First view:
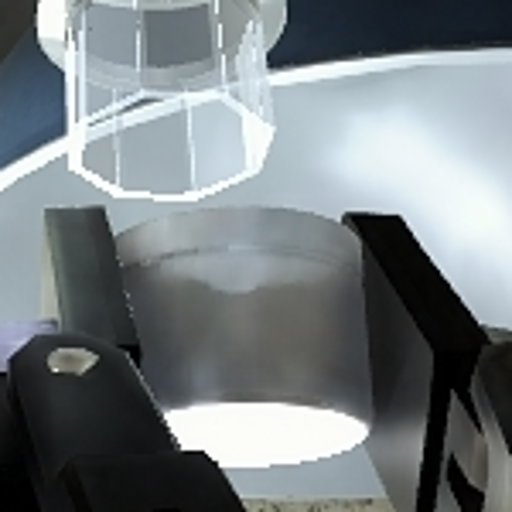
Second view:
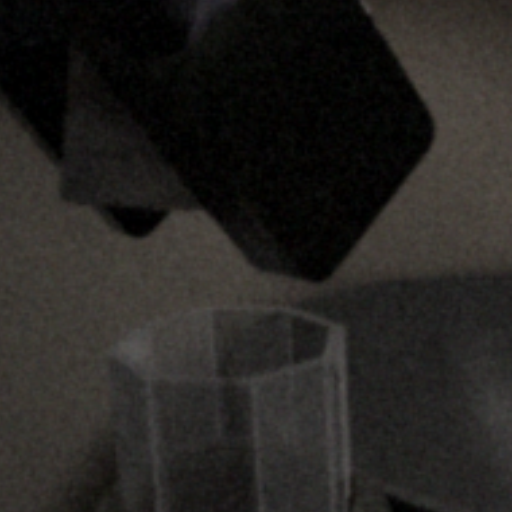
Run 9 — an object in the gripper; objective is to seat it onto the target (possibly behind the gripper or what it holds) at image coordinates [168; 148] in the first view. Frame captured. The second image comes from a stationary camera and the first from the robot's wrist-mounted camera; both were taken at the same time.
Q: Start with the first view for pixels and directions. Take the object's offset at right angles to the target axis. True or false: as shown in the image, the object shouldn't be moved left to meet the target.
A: False

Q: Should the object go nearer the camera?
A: Yes

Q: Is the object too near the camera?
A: No

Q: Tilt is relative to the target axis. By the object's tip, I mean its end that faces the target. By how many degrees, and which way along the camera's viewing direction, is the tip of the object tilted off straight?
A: 6° toward the camera
